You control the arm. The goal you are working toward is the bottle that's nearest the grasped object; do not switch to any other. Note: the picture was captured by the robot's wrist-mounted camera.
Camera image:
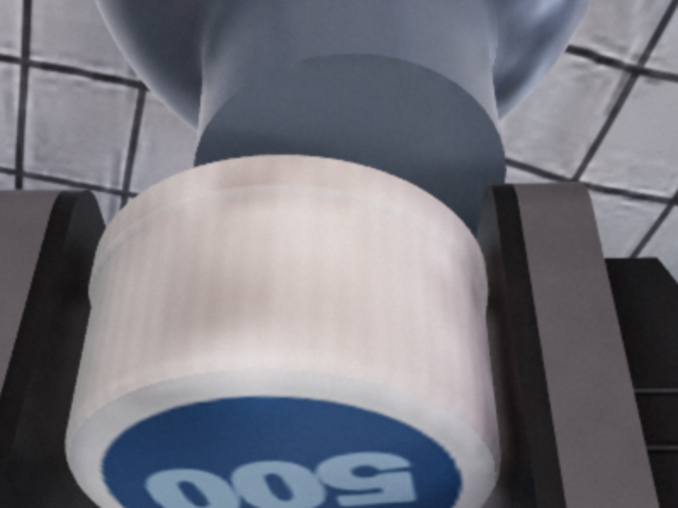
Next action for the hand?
Swing the grasped object's back end 6° toward the viewer, pivoting on its leading end. Move the grasped object 5 mm to the right and 6 mm toward the viewer. Then push it straight on.
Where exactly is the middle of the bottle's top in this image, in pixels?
(347, 185)
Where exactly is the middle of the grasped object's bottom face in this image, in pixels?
(289, 290)
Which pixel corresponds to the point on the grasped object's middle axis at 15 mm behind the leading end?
(281, 460)
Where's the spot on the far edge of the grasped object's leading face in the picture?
(292, 390)
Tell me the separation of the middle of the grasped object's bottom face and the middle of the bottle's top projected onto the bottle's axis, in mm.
6 mm
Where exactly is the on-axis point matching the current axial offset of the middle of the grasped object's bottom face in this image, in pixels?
(349, 240)
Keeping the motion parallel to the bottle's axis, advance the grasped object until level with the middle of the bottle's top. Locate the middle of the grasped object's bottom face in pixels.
(291, 235)
